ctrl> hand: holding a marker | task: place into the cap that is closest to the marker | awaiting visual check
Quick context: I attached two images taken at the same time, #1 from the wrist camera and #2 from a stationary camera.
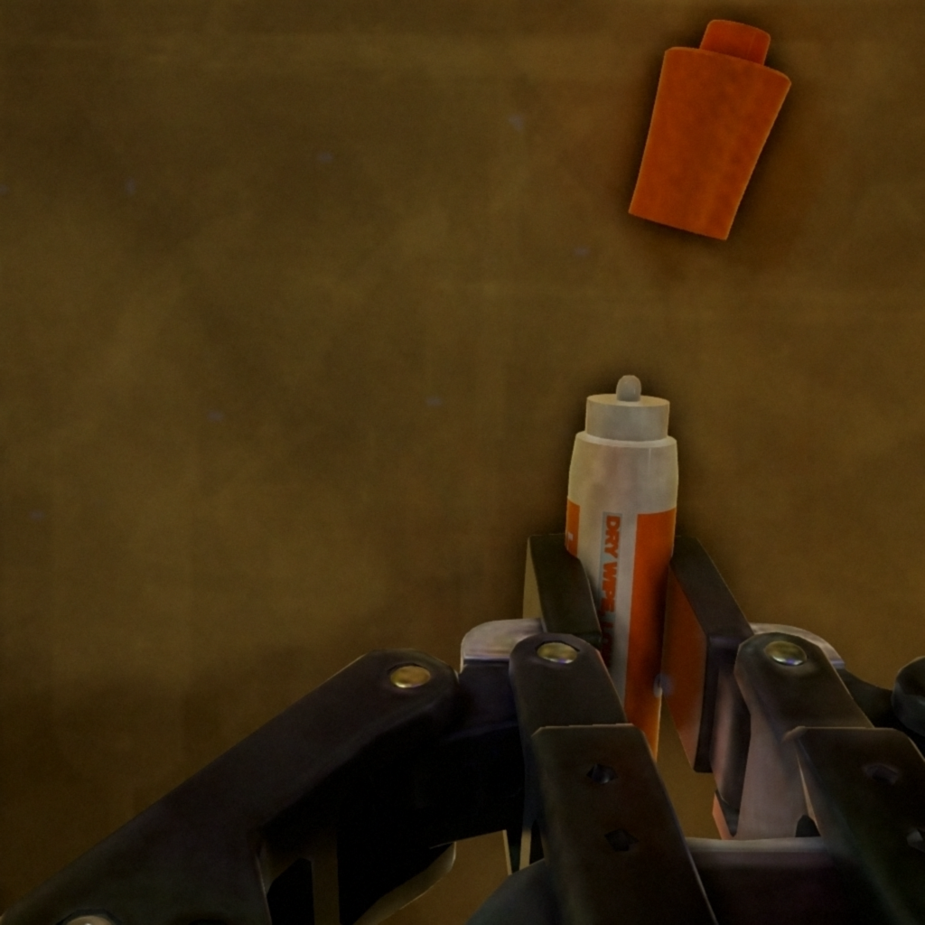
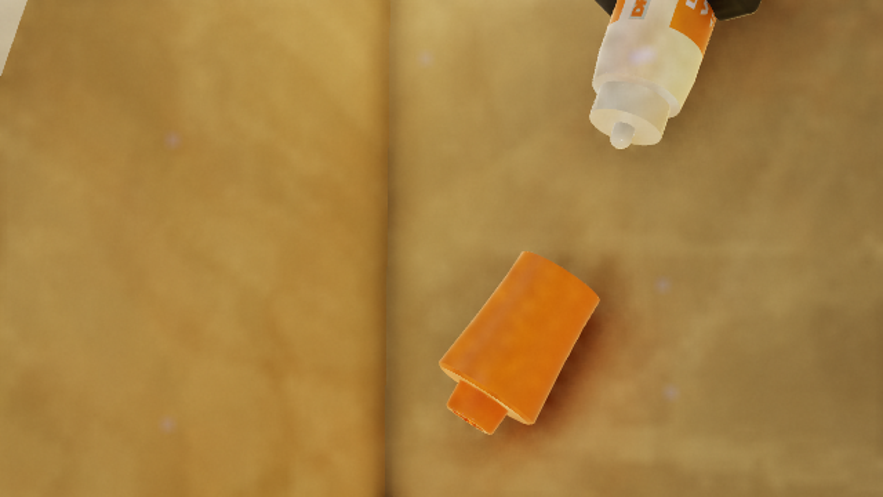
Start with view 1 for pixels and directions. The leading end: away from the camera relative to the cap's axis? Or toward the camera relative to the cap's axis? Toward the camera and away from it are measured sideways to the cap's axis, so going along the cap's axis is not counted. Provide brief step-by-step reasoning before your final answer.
View 1: leading end at x=629, y=375, cap at x=677, y=225
View 2: leading end at x=617, y=147, cap at x=560, y=276
Let g be the gap along the axis, d the offset away from view 1's camera, and s the offset to the right in view 1
s ≈ 0.1 mm
In view 1 it looks 23.3 mm out along the axis: 1.0 g - 0.04 d = 23.3
In view 2 it looks -3.7 mm across the axis (right is positive): 0.64 d - 0.76 s = -3.7
Solving: g = 23.1 mm, d = -5.7 mm
Answer: toward
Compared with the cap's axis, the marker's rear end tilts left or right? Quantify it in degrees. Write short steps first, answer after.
Leading end at x=629, y=375
30 mm back along its center line: x=617, y=559
If it were straight, that would be at x=574, y=547
The difference has a component of 44.3 px right
At about 6.22 px/mm, that's 44.3 / 6.22 = 7.1 mm
Its rear end leans asin(7.1 / 30) = 14° that way, so its leading end points left
Answer: right, 14 degrees
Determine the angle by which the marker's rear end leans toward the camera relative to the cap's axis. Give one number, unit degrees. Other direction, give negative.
+3
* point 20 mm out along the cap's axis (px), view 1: x=637, y=350
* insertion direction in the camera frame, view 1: [0.25, -0.92, -0.31]
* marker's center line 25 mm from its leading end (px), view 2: x=662, y=20
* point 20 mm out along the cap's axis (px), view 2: x=623, y=179
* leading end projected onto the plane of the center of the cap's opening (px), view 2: x=544, y=260
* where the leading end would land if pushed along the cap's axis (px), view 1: x=677, y=227
